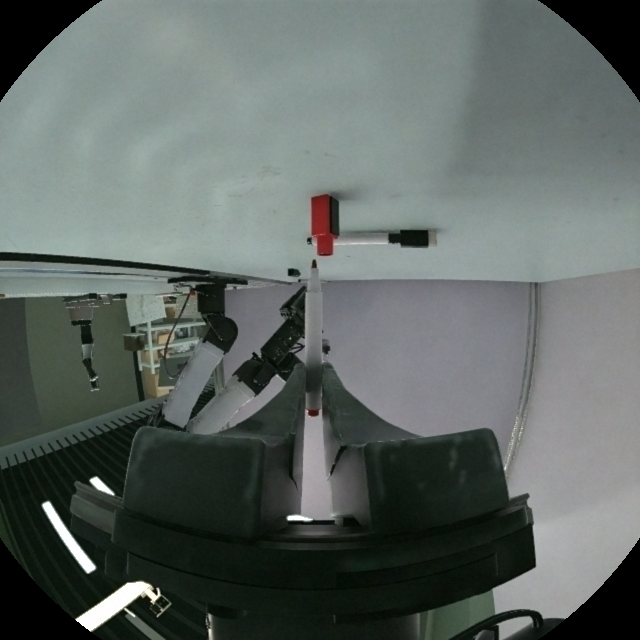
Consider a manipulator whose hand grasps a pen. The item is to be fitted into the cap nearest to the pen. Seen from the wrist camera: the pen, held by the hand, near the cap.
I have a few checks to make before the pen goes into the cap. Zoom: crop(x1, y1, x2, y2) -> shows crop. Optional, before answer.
crop(250, 200, 350, 300)
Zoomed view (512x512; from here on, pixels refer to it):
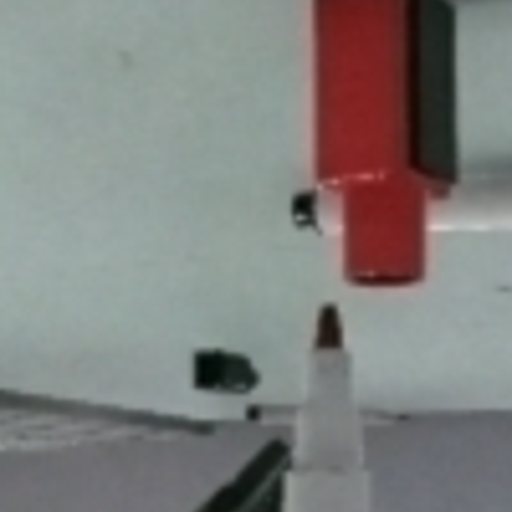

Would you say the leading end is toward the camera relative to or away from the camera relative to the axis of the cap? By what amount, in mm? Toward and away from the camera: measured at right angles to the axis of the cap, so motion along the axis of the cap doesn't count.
Can't tell exactly from this view: somewhere between 10.0 mm toward and 4.0 mm away. A closer look or another angle would help.

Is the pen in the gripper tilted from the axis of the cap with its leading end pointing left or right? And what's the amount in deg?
right, 1°

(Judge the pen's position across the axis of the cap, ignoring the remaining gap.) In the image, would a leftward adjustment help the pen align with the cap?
No

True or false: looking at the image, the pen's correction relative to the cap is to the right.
True

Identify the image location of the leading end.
[329, 303]

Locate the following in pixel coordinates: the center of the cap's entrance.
[384, 280]

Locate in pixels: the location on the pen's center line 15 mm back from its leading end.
[328, 442]

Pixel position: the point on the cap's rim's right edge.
[419, 280]

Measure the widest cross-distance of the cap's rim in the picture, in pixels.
69 px

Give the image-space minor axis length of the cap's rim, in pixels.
12 px

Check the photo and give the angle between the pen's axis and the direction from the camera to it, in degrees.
81°

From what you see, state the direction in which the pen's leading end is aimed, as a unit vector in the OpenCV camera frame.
[0.01, -1.00, -0.07]

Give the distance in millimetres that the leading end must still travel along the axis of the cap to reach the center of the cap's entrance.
2.5 mm

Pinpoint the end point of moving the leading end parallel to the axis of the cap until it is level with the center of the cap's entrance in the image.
[329, 281]
